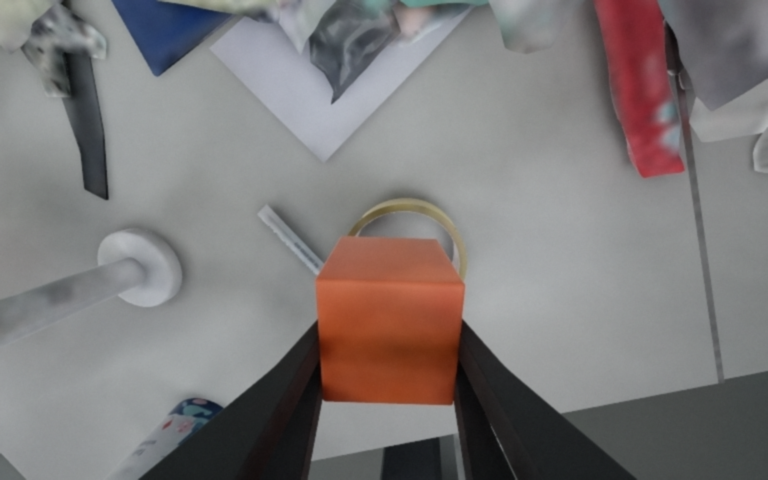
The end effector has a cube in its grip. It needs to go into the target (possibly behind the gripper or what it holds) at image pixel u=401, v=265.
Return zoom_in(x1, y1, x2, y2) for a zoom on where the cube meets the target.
zoom_in(230, 110, 480, 360)
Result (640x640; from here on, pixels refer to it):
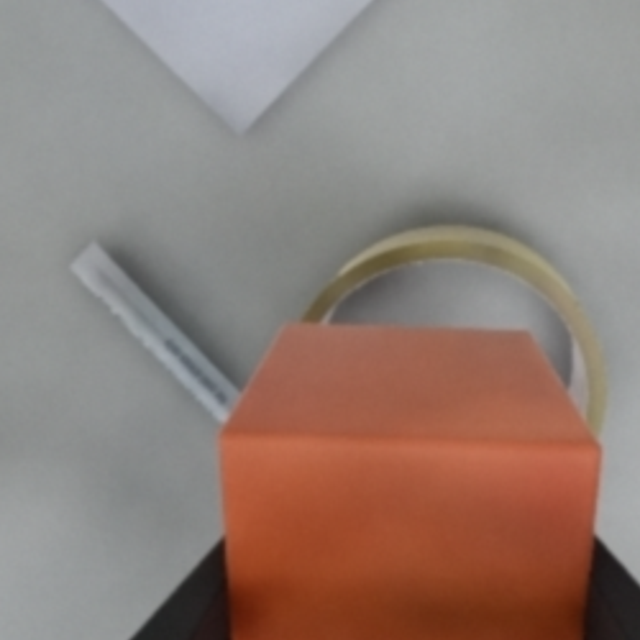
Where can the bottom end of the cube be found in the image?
(403, 445)
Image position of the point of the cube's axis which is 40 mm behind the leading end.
(400, 568)
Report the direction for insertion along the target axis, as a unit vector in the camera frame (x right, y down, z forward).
[0.12, -0.29, 0.95]
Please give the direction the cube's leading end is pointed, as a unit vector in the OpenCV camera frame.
[0.02, -0.29, 0.96]
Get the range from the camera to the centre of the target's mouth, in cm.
19.1 cm
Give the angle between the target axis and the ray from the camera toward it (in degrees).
22°
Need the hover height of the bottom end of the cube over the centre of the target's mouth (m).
0.0489 m
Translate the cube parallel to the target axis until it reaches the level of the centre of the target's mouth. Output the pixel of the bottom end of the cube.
(424, 363)
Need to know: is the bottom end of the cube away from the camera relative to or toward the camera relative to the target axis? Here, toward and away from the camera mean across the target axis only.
Toward
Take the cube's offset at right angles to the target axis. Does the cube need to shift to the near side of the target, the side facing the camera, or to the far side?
far
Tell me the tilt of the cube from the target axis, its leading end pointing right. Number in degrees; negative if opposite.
-6
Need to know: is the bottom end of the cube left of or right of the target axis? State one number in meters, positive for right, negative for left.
-0.0055
